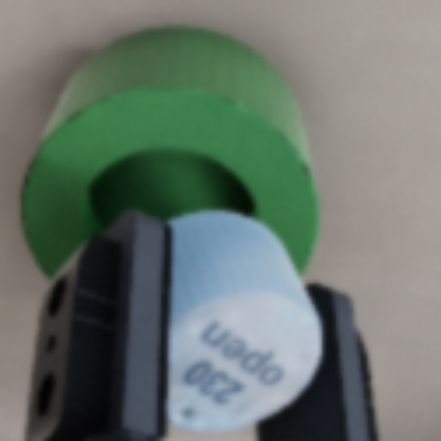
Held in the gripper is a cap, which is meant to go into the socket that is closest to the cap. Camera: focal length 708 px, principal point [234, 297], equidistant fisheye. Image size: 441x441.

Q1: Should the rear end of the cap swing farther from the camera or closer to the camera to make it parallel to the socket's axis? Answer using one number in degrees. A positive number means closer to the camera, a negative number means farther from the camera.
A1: -3
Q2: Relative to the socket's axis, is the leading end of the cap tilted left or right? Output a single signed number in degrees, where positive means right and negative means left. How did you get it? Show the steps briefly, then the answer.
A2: Leading end at [200, 286]
20 mm back along its center line: [229, 359]
If it were straight, that would be at [197, 364]
The difference has a component of 30.7 px right
At about 6.05 px/mm, that's 30.7 / 6.05 = 5.1 mm
Its rear end leans asin(5.1 / 20) = 15° that way, so its leading end points left
So: -15
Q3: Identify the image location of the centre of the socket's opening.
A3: [168, 227]
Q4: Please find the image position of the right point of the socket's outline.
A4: [258, 234]
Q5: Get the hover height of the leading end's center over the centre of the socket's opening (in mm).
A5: 21.5
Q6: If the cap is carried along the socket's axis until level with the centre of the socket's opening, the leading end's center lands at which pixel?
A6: [203, 221]
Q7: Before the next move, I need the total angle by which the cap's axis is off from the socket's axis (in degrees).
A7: 15
